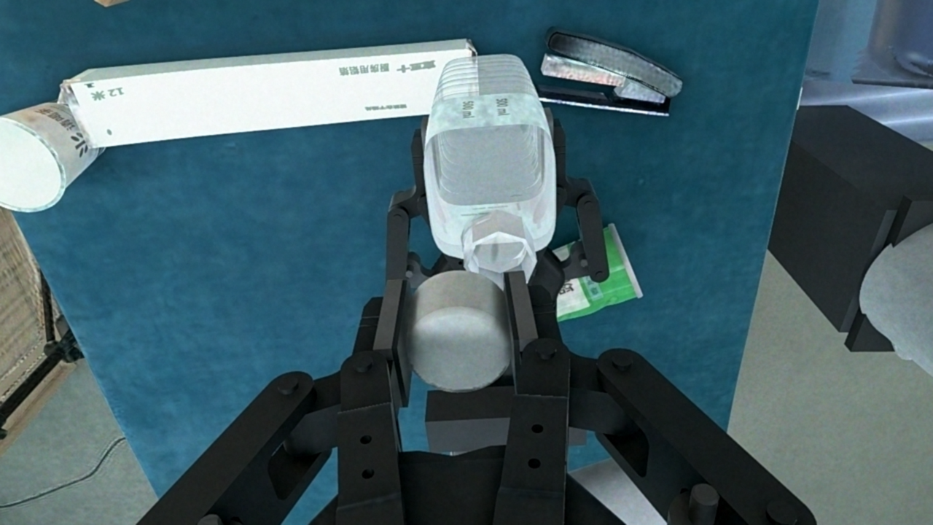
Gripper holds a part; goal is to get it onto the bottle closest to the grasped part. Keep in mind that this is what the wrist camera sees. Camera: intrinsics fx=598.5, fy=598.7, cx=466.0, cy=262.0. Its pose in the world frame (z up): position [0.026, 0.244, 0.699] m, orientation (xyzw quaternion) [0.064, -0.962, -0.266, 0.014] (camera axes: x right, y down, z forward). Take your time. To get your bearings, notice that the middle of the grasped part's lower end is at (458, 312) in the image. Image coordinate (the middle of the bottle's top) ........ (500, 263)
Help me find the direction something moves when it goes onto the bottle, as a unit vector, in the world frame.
[0.00, 0.00, -1.00]
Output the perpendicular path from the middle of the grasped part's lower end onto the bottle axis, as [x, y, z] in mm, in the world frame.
[-14.2, -3.0, 0.0]
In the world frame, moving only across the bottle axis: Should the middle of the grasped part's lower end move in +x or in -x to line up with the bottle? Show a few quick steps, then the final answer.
Move right ≈ 14.5 mm, along [-0.99, -0.16, 0.00]
Move away from the camera ≈ -0.6 mm, along [-0.16, 0.99, 0.00]
x: 14.5 × -0.99 + -0.6 × -0.16 = -14.3 mm
Answer: -x
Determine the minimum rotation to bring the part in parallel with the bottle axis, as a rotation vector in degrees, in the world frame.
[0, 1, 0]
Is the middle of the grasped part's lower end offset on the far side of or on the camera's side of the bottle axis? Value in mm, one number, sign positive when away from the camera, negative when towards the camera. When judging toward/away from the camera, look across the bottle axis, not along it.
0.6
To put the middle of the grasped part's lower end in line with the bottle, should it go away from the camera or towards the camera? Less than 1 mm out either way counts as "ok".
ok
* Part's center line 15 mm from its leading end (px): (458, 341)
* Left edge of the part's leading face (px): (408, 314)
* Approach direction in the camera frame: [0.01, -0.51, 0.86]
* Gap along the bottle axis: 28.7 mm
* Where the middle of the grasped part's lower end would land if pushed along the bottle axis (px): (460, 266)
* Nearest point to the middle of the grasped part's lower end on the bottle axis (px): (504, 310)
